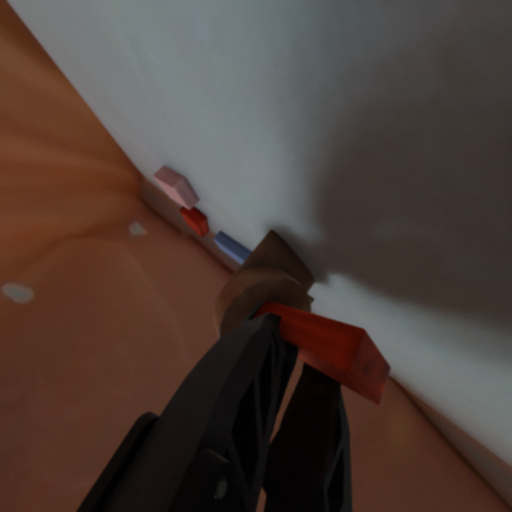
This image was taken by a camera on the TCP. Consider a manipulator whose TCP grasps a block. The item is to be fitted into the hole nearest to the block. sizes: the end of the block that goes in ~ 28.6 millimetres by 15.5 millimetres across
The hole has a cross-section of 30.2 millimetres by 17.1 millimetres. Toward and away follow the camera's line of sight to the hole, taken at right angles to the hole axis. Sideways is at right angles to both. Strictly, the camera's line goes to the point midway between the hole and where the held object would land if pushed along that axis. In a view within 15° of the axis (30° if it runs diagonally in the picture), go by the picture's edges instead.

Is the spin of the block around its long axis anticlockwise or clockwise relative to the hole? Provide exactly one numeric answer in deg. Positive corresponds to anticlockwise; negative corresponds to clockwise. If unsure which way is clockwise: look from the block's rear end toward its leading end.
-8
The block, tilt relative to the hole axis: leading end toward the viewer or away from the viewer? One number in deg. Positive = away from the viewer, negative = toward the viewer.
+10
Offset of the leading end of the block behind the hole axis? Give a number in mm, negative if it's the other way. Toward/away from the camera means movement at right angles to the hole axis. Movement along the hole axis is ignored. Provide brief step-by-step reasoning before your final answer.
Leading end at (271, 323), hole at (269, 324)
Gap along the axis ≈ 3.6 mm
Pushed straight in, it lands at (268, 320)
Its miss has a component of 3.3 px toward the viewer
Scale that way ≈ 1.19 px/mm
Offset = 3.3 / 1.19 = 2.8 mm
=> -2.8
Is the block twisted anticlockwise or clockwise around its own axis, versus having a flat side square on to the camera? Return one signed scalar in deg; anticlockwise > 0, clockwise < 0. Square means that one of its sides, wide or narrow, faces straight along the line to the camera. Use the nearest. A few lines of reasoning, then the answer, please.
Across its leading end, its midline runs from (264, 334) to (278, 313)
Square to the camera, that would run from (266, 336) to (275, 311)
So it's rolled about 17° clockwise
=> -17
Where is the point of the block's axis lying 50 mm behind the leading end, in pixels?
(349, 358)
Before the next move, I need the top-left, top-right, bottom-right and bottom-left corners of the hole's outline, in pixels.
(263, 302), (291, 324), (274, 343), (243, 323)
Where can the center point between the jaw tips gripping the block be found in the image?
(311, 330)
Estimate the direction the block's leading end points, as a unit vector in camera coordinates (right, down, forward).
[-0.54, 0.02, 0.84]
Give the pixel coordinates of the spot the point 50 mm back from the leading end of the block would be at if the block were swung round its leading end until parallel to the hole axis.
(328, 405)
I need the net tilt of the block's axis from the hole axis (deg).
22 deg
